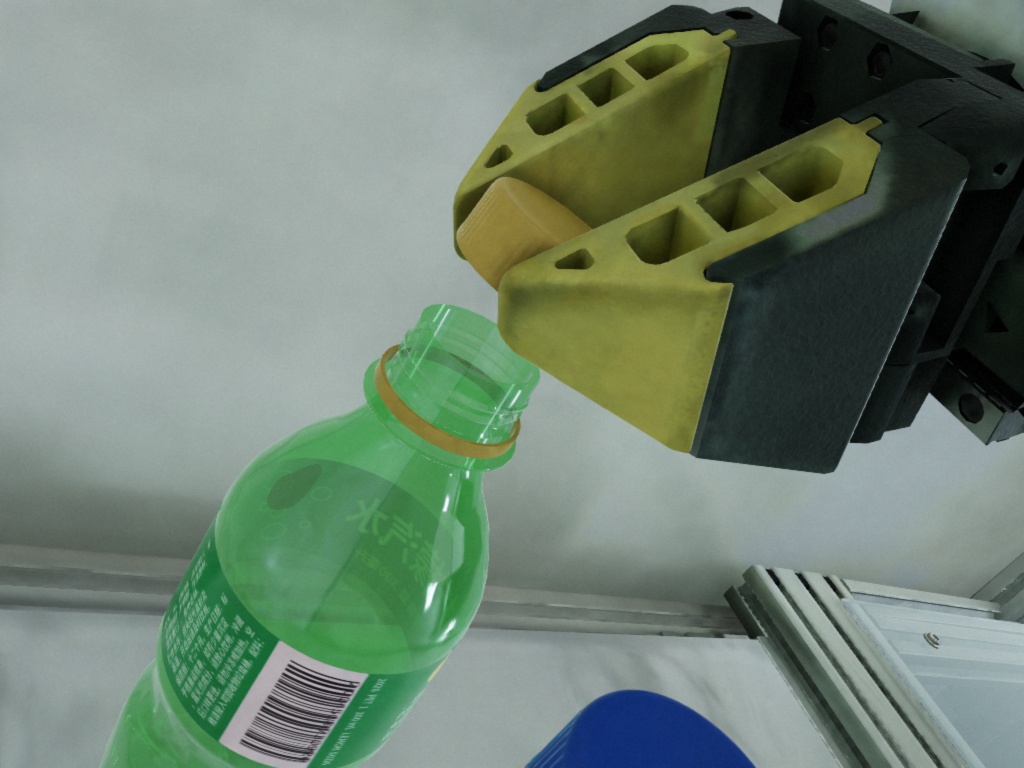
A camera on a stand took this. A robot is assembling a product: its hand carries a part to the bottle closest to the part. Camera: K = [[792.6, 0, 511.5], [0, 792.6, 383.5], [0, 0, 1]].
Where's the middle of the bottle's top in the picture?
[482, 345]
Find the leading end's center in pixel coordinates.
[523, 279]
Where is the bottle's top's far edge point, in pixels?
[495, 323]
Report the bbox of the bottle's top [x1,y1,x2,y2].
[421, 304, 540, 389]
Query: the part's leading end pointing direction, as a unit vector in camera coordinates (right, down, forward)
[-0.58, 0.71, 0.40]
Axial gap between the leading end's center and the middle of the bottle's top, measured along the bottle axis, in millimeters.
12.2 mm
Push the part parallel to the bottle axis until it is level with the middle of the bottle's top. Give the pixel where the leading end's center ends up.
[491, 330]
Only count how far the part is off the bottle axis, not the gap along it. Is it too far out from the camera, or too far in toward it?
Too far out from the camera, 8.2 mm.
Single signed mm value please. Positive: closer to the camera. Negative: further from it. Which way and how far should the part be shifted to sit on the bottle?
8.2
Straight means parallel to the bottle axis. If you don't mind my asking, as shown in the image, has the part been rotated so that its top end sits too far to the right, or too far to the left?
Its top end sits 5.6° too far to the right.
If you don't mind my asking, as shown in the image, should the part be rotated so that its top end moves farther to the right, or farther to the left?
Its top end should move 5.6° farther to the left.
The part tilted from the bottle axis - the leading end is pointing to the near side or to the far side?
near side
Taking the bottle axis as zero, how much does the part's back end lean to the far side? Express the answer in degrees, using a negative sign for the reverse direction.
1.6
